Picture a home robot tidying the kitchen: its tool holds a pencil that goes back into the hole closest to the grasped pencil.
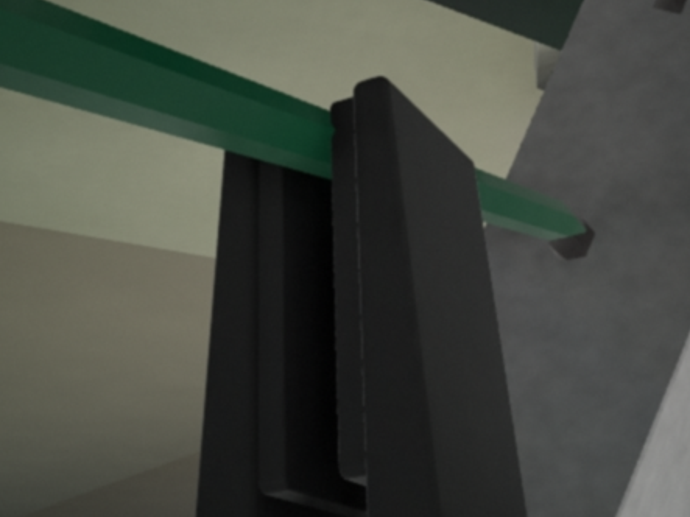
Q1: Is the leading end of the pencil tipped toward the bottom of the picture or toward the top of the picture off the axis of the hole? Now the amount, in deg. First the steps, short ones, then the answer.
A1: Leading end at (583, 230)
50 mm back along its center line: (489, 198)
If it were straight, that would be at (484, 135)
The difference has a component of 61.2 px toward the bottom of the picture
At about 6.17 px/mm, that's 61.2 / 6.17 = 9.9 mm
Its back end leans asin(9.9 / 50) = 11° that way, so its leading end points toward the top of the picture
Final answer: 11° up
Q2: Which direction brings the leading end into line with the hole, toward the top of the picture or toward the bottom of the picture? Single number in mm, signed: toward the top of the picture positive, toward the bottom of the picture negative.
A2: -0.5
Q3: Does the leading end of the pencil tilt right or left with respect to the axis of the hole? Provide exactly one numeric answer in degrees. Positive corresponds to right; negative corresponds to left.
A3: 0
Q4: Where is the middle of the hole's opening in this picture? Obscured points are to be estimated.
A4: (570, 238)
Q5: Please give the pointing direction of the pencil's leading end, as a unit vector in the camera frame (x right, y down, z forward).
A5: [0.35, 0.10, 0.93]
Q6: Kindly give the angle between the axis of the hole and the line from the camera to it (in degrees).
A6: 25
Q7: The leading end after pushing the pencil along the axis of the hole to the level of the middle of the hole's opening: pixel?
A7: (587, 233)
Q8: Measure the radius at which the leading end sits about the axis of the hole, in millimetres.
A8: 3.4
